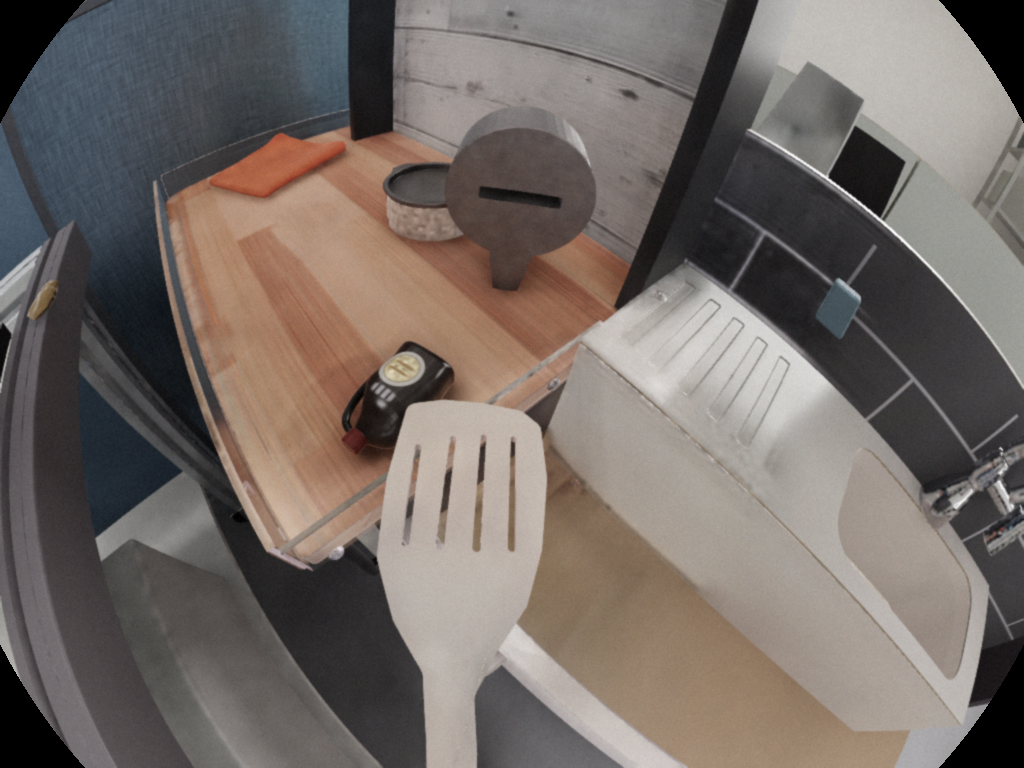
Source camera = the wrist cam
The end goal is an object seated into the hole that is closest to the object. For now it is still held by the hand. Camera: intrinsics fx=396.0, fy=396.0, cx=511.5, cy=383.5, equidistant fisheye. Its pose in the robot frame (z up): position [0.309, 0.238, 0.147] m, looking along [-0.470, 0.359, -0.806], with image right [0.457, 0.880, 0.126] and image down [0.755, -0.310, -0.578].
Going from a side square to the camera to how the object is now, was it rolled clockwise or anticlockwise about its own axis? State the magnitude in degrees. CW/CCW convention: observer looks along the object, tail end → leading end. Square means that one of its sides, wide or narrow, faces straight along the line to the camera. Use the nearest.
clockwise, 2.0 degrees
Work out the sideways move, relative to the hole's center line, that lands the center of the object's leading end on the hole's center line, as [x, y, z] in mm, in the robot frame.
[4.4, 7.6, 0.4]
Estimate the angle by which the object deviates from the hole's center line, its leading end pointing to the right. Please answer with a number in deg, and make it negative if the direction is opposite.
-2.0
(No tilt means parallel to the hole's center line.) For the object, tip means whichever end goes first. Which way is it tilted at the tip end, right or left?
left
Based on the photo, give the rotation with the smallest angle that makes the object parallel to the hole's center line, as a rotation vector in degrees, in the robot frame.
[5, 9, -2]
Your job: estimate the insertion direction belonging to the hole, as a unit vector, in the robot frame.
[-0.87, 0.50, 0.00]
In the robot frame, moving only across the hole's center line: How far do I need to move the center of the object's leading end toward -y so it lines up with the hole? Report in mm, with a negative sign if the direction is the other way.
-8
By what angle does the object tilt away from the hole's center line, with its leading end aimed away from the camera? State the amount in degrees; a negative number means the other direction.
10.5
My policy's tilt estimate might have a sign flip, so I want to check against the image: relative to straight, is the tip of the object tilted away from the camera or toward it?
The tip is tilted away from the camera.
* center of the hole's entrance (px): (520, 197)
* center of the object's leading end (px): (474, 404)
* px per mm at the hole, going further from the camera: 1.8
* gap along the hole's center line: 115 mm
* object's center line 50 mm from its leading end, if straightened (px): (455, 603)
